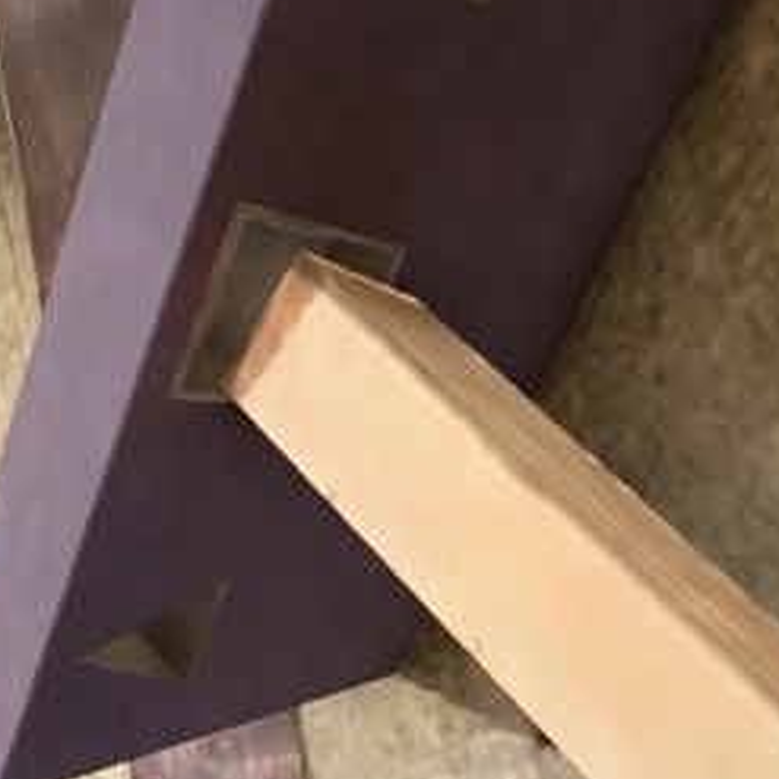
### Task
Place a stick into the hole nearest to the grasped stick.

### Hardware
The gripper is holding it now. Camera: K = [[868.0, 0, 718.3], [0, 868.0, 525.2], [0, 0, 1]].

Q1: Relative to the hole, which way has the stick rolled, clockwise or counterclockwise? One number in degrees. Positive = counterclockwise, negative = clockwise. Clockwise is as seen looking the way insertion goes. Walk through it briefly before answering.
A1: Across its leading end, its midline runs from (286,399) to (363,276)
Matched to the hole, that would run from (295,400) to (354,273)
So it's rolled about 8° clockwise
Final answer: -8
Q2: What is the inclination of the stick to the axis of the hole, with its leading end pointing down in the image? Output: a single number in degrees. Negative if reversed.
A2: -4
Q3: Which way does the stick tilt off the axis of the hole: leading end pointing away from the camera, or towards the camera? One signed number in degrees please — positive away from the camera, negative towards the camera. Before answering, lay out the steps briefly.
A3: If it were straight, the stick would be seen about 47° from end-on
It's seen about 46° from end-on
Its rear end leans 47 - 46 = 1° towards the camera, so its leading end points away from the camera
Final answer: 1
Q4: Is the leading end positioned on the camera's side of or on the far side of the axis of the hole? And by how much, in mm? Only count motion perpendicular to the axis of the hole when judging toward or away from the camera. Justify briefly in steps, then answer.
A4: Leading end at (324,339), hole at (295,318)
Gap along the axis ≈ 4.7 mm
Pushed straight in, it lands at (307,325)
Its miss has a component of 13.2 px away from the camera
Scale that way ≈ 4.51 px/mm
Offset = 13.2 / 4.51 = 2.9 mm
Final answer: Far side, 2.9 mm
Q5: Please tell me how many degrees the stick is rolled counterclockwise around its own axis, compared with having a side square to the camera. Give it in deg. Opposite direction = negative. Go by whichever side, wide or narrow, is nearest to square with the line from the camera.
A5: 21
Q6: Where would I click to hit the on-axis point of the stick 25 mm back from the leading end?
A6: (410,422)
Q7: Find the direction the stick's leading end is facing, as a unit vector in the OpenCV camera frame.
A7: [-0.71, -0.62, 0.32]
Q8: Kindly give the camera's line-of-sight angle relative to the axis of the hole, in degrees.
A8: 45°
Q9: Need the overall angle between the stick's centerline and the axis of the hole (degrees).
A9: 5°
